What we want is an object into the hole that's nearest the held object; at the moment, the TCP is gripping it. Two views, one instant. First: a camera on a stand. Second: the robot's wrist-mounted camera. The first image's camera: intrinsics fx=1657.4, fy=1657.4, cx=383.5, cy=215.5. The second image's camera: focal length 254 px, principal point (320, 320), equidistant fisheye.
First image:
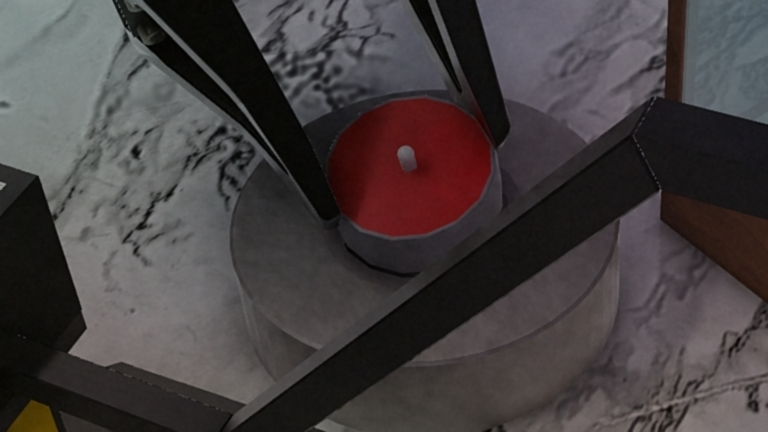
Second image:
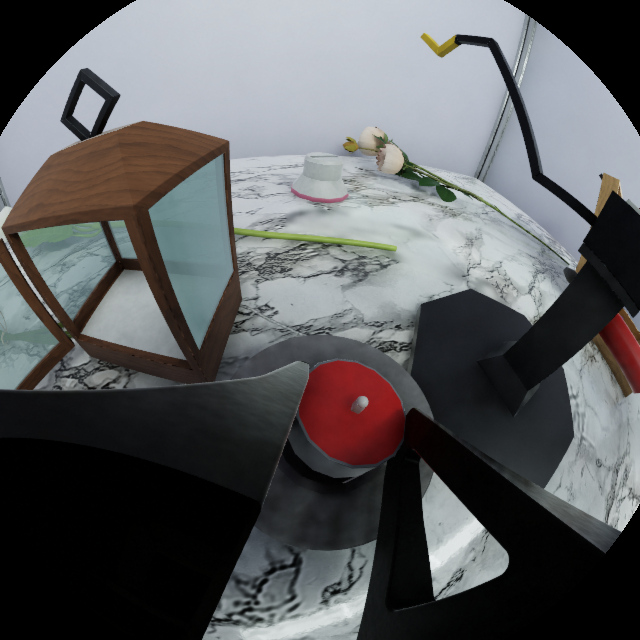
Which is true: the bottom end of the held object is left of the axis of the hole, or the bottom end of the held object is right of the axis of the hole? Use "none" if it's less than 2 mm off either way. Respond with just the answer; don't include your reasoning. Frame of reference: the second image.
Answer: none
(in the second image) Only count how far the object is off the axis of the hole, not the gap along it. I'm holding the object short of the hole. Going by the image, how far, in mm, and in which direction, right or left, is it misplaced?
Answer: 1.5 mm, right
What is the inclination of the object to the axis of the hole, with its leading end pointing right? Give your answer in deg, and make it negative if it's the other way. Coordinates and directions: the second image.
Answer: -11
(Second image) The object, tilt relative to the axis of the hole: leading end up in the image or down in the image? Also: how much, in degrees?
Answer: 7 degrees down
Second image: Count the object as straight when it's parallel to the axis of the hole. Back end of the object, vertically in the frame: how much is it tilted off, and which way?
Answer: 7°, up
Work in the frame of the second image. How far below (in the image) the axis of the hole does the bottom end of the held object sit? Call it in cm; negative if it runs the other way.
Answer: -0.09
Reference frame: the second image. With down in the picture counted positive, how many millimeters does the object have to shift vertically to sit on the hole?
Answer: 0.9 mm
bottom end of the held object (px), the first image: (418, 200)
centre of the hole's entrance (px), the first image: (422, 214)
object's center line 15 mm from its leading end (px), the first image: (408, 163)
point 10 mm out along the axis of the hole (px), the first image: (419, 183)
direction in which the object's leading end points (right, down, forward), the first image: [0.16, 0.53, 0.83]
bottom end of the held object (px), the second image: (338, 425)
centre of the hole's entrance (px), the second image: (331, 432)
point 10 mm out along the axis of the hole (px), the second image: (336, 424)
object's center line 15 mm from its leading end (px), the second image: (357, 407)
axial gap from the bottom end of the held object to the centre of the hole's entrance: 0.64 cm
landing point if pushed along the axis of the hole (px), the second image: (335, 429)
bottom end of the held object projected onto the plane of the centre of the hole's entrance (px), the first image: (420, 220)
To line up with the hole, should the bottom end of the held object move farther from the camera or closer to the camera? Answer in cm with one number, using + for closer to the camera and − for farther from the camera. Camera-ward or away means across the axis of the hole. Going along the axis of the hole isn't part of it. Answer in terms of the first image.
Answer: -0.16
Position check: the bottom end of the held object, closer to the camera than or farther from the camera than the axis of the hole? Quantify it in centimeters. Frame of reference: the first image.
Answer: 0.16 cm closer
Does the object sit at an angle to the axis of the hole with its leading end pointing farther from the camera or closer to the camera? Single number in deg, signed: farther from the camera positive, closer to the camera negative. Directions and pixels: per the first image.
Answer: 12
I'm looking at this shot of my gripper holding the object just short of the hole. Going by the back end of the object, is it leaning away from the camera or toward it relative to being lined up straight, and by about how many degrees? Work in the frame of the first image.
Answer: Toward the camera, 12°
